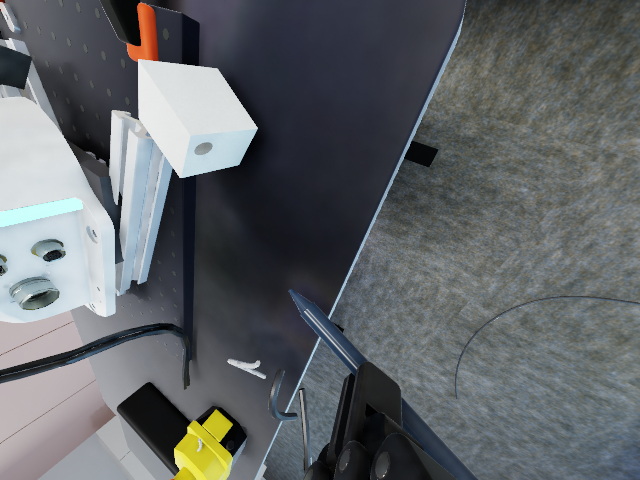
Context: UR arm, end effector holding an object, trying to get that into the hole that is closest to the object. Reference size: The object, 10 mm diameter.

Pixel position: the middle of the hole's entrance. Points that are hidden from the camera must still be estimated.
(203, 148)
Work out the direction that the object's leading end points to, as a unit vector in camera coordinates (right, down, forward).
[-0.70, -0.67, 0.24]
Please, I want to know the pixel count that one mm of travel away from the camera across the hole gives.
1.0
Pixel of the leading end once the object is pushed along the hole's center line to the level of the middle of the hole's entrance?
(194, 150)
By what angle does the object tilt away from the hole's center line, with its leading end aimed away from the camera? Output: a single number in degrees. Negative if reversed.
18
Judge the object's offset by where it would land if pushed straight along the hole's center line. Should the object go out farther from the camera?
Yes
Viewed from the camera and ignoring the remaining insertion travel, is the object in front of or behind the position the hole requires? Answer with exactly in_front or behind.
in_front
